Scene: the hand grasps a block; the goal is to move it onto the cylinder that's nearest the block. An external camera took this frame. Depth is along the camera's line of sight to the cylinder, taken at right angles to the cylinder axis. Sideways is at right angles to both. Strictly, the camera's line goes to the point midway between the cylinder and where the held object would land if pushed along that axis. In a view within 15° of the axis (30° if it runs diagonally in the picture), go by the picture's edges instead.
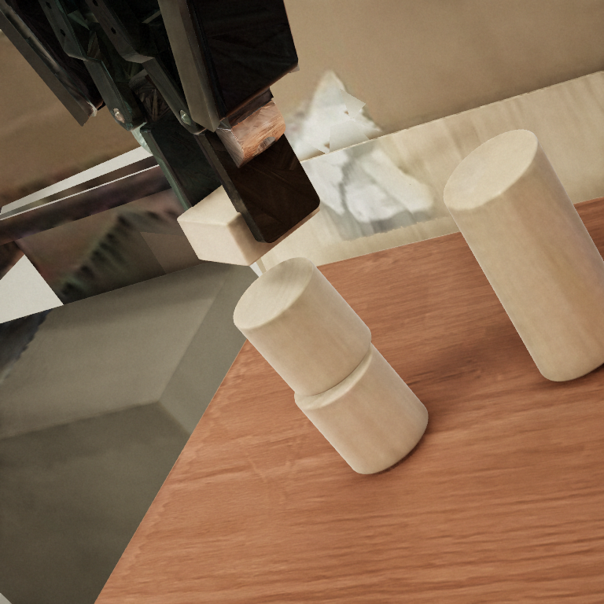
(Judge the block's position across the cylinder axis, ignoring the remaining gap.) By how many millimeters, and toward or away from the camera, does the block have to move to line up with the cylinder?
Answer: 1.1 mm toward the camera.
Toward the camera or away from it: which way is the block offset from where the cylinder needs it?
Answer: Away
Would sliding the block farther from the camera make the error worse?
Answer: Yes
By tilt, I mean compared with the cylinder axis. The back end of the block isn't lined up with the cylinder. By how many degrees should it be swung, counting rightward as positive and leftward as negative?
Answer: -11°
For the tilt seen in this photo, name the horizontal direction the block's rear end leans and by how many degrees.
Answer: Right, 11°
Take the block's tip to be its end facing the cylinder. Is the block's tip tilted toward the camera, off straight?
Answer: Yes.
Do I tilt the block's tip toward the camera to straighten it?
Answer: No.
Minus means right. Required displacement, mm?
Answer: 8.3 mm
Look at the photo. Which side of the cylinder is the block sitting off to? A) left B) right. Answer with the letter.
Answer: B
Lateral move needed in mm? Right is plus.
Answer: -8.3 mm
